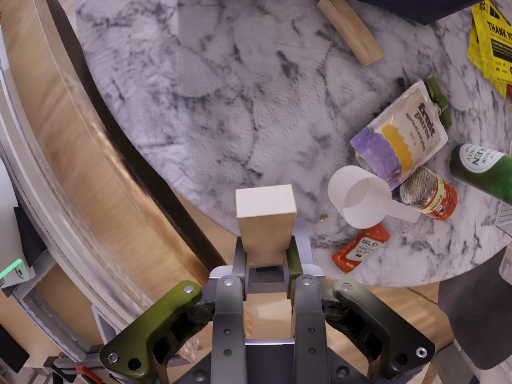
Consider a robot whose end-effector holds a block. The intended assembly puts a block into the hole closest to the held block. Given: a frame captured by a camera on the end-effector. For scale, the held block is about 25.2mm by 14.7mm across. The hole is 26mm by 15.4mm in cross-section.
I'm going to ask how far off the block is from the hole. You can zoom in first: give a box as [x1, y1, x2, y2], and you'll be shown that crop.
[180, 120, 360, 300]
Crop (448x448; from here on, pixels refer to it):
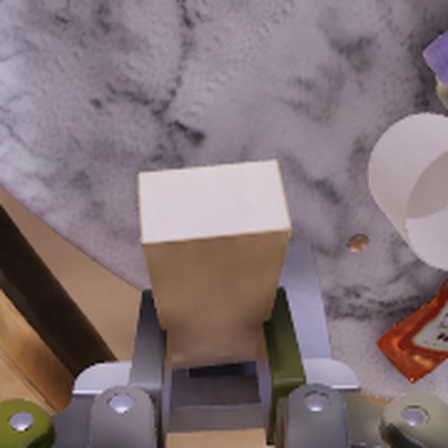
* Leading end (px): (212, 341)
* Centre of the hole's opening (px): (231, 352)
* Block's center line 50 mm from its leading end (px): (212, 265)
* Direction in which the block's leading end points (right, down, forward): [0.04, 0.57, 0.82]
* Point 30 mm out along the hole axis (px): (232, 292)
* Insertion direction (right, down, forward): [0.05, 0.73, 0.69]
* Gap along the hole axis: 3.2 mm
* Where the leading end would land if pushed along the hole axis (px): (212, 347)
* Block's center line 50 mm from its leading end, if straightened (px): (208, 224)
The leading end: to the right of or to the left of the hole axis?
Left
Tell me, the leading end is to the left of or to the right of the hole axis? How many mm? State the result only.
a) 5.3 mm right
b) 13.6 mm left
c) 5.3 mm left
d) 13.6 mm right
c
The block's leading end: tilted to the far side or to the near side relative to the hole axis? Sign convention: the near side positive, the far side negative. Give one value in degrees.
-12
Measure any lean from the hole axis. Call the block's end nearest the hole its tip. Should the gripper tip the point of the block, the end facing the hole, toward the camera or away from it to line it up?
Toward the camera
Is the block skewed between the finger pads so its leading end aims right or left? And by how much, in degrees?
Right, 1°
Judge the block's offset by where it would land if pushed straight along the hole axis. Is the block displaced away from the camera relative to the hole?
Yes
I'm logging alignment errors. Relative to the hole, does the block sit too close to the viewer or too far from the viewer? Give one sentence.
It sits too far from the viewer.
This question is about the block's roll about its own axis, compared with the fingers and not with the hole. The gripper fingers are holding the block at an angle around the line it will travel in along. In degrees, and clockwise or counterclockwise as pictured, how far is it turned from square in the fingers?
5 degrees, counterclockwise
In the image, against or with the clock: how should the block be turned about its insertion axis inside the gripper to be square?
with the clock
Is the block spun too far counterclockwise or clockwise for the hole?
Counterclockwise
